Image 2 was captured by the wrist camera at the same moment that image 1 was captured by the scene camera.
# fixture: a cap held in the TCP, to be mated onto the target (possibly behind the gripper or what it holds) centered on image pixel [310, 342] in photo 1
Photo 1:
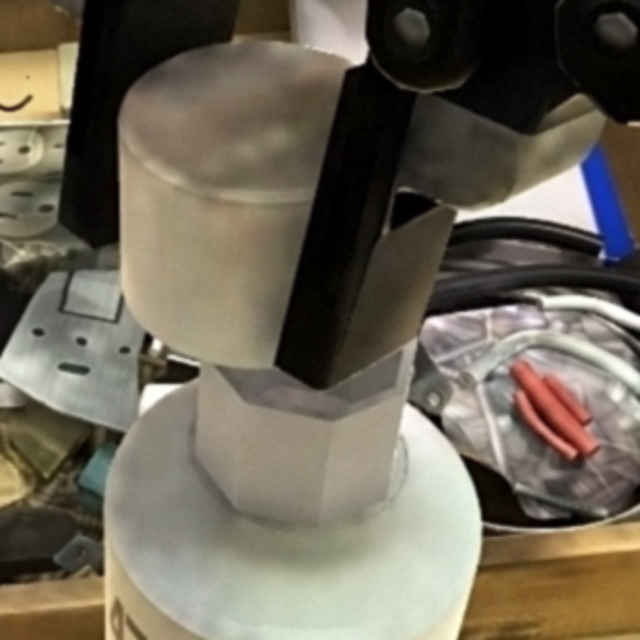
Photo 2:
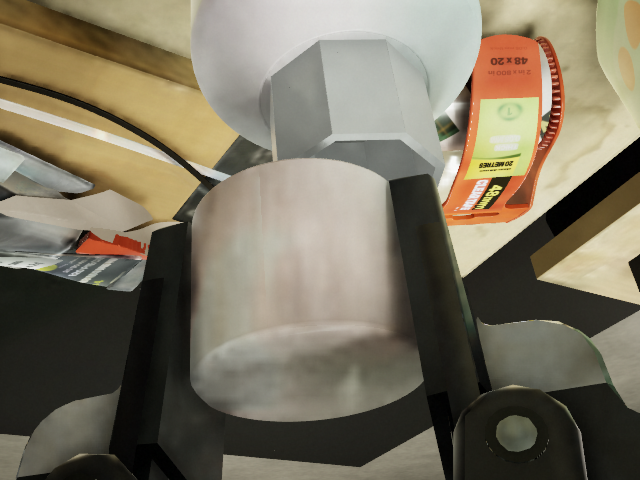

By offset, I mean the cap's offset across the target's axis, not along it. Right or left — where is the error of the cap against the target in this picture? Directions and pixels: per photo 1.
Left
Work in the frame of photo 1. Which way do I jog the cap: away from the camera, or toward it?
toward
